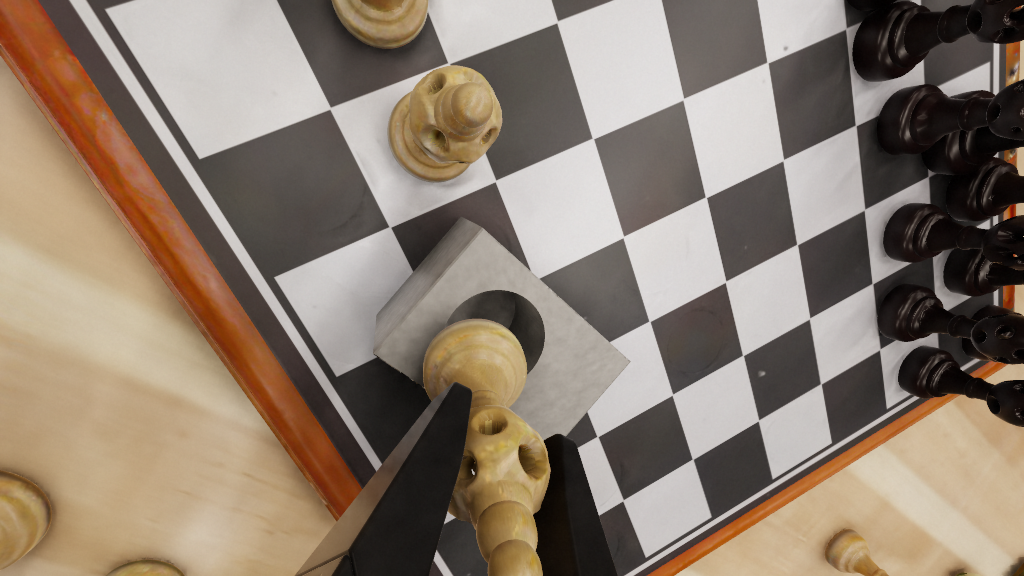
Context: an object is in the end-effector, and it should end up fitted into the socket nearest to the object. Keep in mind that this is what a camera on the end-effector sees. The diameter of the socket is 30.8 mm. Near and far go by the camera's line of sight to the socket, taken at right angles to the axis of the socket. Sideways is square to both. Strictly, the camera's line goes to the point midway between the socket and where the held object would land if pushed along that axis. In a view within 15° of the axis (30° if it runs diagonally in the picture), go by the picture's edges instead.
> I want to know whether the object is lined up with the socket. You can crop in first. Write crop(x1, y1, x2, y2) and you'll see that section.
crop(230, 86, 720, 576)
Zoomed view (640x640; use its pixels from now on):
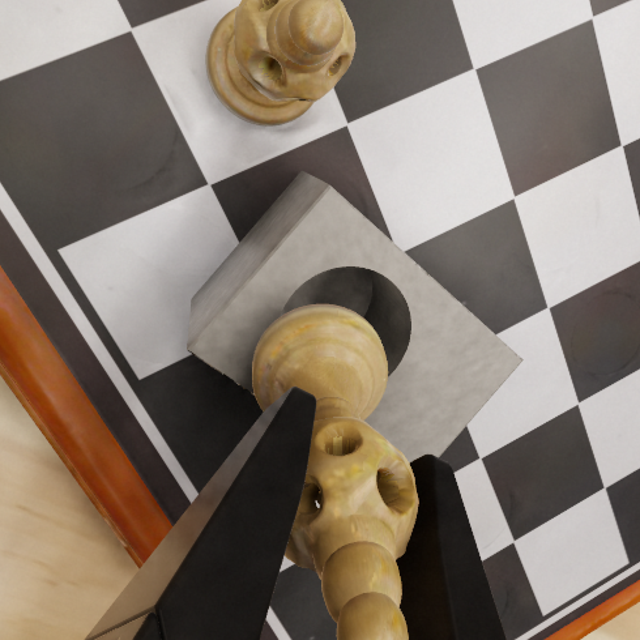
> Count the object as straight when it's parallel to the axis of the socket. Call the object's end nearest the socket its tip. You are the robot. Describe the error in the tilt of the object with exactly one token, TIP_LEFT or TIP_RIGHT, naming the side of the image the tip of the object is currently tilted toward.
TIP_RIGHT
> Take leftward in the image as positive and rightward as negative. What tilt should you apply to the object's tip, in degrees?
8°
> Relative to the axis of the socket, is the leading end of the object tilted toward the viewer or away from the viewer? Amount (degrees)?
0°
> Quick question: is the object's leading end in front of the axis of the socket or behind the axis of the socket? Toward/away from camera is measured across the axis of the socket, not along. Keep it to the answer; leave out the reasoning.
behind
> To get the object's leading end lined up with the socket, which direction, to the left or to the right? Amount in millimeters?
8 mm right
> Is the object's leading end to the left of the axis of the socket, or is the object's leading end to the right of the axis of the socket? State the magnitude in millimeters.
8 mm left
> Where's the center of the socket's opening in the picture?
(345, 333)
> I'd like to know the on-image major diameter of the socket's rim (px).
139
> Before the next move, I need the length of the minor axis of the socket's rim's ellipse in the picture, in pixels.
126
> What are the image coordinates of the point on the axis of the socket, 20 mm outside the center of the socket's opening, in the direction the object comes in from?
(370, 371)
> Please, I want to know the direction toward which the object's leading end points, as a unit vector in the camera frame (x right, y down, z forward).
[-0.15, -0.31, 0.94]
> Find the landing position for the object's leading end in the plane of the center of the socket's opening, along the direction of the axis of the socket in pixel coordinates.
(316, 355)
